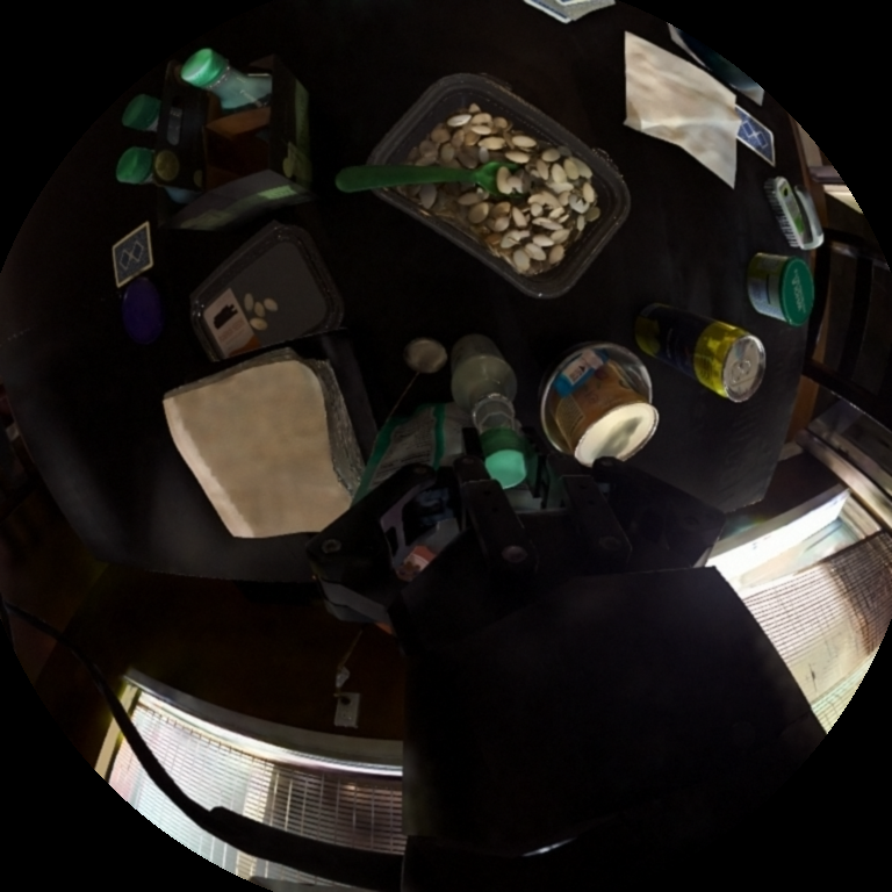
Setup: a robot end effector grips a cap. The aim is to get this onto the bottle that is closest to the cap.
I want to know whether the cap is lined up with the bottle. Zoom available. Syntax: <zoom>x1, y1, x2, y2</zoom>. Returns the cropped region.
<zoom>450, 390, 570, 510</zoom>
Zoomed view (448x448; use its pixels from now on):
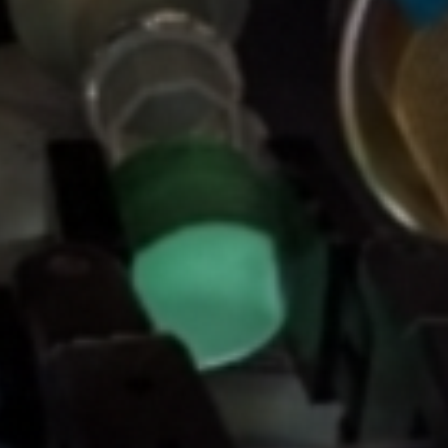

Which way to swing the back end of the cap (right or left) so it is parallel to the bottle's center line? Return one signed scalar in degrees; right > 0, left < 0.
0

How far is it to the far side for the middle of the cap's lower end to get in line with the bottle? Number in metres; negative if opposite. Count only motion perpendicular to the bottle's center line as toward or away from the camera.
-0.003

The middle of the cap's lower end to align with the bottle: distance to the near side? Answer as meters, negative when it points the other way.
0.003

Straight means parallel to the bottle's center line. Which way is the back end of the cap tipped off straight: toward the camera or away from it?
The back end is tipped away from the camera.
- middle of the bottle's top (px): (176, 142)
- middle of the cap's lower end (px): (180, 212)
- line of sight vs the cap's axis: 36 deg
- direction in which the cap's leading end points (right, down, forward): [-0.03, -0.56, 0.83]
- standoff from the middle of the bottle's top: 0.015 m
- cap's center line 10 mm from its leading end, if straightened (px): (190, 251)
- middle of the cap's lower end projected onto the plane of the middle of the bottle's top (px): (166, 162)
